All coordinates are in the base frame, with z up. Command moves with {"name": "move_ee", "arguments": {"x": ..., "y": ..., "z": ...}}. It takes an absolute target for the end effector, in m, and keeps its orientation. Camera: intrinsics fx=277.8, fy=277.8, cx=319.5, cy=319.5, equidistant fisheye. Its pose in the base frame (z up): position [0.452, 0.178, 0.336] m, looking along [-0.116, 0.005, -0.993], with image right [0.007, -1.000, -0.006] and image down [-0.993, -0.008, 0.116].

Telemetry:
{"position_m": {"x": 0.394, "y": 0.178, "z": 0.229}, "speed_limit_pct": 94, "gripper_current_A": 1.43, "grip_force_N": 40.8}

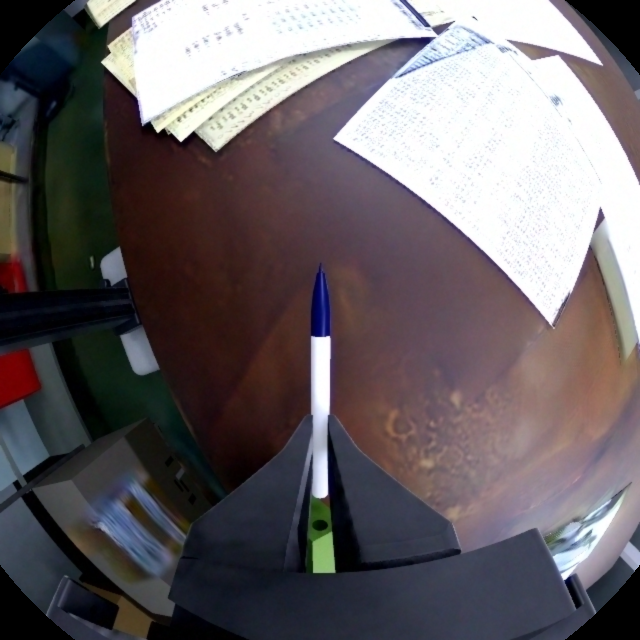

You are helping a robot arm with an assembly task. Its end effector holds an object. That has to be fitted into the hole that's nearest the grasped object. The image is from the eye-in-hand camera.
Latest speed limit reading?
94%

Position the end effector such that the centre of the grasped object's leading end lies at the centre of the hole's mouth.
{"name": "move_ee", "arguments": {"x": 0.371, "y": 0.178, "z": 0.231}}
